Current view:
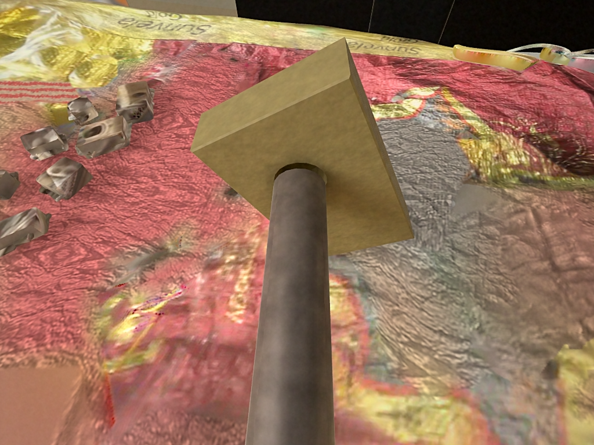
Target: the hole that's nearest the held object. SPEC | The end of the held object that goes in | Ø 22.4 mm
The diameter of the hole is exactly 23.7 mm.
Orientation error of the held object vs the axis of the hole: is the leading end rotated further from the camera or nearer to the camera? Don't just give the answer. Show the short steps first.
Leading end at (299, 187)
50 mm back along its center line: (295, 301)
If it were straight, that would be at (298, 304)
The difference has a component of 2.8 px nearer to the camera
At about 0.91 px/mm, that's 2.8 / 0.91 = 3.1 mm
Its rear end leans asin(3.1 / 50) = 4° that way, so its leading end points further from the camera
=> further
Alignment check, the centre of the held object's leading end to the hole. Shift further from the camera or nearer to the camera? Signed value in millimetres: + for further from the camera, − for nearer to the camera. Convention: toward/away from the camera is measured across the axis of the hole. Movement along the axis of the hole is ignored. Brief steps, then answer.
Leading end at (299, 187), hole at (300, 181)
Gap along the axis ≈ 5.9 mm
Pushed straight in, it lands at (299, 177)
Its miss has a component of 4.2 px nearer to the camera
Scale that way ≈ 1.5 px/mm
Offset = 4.2 / 1.5 = 2.8 mm
=> 2.8
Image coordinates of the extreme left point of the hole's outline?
(273, 181)
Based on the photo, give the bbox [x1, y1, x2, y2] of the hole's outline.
[273, 162, 326, 197]
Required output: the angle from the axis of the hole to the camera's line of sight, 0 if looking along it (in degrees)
49°
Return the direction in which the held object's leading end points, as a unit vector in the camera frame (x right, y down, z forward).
[0.03, -0.81, 0.59]
